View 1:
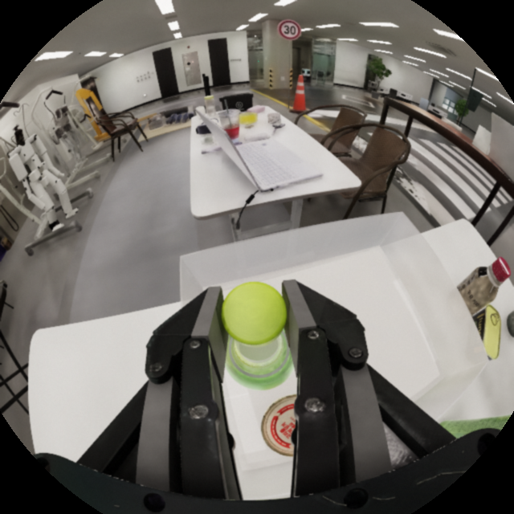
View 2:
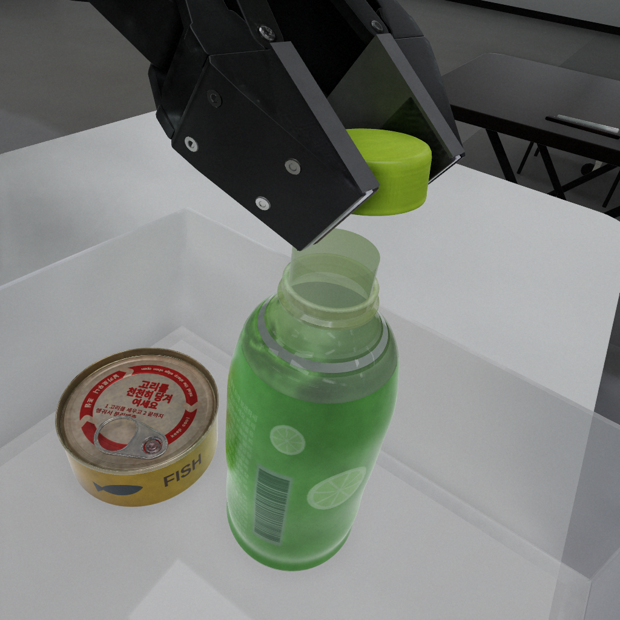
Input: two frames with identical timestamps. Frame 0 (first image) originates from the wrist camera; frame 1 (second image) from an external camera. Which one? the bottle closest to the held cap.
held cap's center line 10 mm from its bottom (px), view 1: (253, 312)
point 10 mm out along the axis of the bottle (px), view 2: (341, 220)

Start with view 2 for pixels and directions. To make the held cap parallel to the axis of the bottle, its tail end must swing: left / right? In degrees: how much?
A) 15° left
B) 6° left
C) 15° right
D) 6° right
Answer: D
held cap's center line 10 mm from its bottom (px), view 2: (370, 152)

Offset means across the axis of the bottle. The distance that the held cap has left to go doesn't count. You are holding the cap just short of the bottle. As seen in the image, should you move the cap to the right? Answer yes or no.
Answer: No

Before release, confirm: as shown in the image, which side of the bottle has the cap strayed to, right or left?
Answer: Right
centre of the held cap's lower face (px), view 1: (254, 317)
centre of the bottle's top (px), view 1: (257, 338)
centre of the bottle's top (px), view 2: (336, 251)
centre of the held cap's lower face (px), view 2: (366, 192)

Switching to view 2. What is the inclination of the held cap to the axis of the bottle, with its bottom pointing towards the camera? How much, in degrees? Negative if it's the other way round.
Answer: +5

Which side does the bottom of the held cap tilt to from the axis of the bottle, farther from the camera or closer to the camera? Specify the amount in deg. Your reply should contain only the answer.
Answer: 5° closer
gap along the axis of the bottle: 21.3 mm
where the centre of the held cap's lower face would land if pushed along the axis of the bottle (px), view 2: (352, 260)

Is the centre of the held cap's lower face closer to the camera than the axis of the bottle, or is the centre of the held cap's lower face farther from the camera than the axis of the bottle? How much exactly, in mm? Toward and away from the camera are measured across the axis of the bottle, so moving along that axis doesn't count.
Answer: 3.5 mm closer

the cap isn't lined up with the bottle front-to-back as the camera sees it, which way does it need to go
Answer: back, away from the camera
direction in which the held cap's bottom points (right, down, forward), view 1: [0.04, 0.48, 0.88]
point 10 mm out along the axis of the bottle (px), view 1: (256, 334)
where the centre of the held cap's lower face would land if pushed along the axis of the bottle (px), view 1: (256, 329)

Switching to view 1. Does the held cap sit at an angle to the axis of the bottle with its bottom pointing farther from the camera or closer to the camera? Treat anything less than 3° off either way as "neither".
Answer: farther

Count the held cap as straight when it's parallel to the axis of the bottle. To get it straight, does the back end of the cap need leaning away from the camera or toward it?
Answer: Away from the camera
